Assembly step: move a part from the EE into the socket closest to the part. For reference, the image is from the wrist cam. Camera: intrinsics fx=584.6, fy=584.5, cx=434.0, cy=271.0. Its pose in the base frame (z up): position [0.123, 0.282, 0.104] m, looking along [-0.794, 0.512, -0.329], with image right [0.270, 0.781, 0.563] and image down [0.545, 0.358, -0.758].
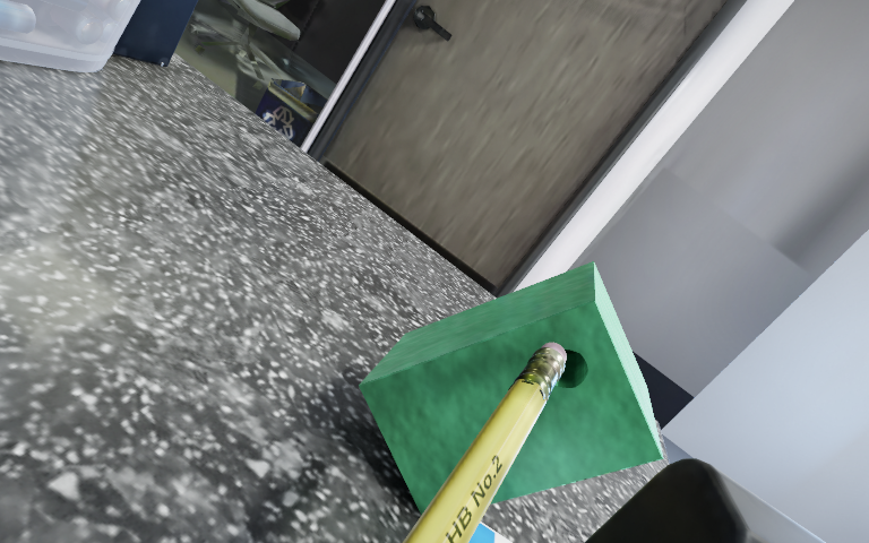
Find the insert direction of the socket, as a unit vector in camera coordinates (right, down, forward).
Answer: [0.25, -0.23, 0.94]
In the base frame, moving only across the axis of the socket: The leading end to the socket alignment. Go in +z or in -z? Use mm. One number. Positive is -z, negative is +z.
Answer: 3
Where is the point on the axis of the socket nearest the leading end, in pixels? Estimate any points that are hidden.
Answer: (565, 376)
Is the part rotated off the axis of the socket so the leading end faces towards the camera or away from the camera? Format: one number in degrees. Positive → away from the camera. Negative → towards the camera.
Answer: -6
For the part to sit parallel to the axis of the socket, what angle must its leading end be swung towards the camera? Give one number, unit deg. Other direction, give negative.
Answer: -6
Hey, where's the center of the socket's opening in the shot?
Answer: (566, 368)
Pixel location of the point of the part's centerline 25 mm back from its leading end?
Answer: (519, 409)
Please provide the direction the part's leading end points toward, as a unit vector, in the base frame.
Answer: [-0.72, 0.67, 0.19]
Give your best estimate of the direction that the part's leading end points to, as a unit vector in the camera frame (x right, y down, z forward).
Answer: [0.44, -0.30, 0.85]
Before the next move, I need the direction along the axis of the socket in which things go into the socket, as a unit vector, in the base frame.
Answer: [-0.80, 0.60, 0.00]
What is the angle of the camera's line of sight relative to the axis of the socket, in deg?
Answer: 22
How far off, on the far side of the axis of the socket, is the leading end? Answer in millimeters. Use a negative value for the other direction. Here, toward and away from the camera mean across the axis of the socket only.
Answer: -5
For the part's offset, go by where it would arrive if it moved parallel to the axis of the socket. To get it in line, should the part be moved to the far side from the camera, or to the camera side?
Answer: To the far side from the camera, 5 mm.
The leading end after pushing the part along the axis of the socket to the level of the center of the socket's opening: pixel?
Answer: (554, 347)
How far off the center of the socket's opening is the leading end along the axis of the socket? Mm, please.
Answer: 4 mm
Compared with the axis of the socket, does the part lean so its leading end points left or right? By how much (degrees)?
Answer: 11 degrees right
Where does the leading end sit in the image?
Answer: (553, 353)
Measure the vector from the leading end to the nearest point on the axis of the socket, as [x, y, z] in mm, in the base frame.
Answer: [3.1, 4.2, -2.5]
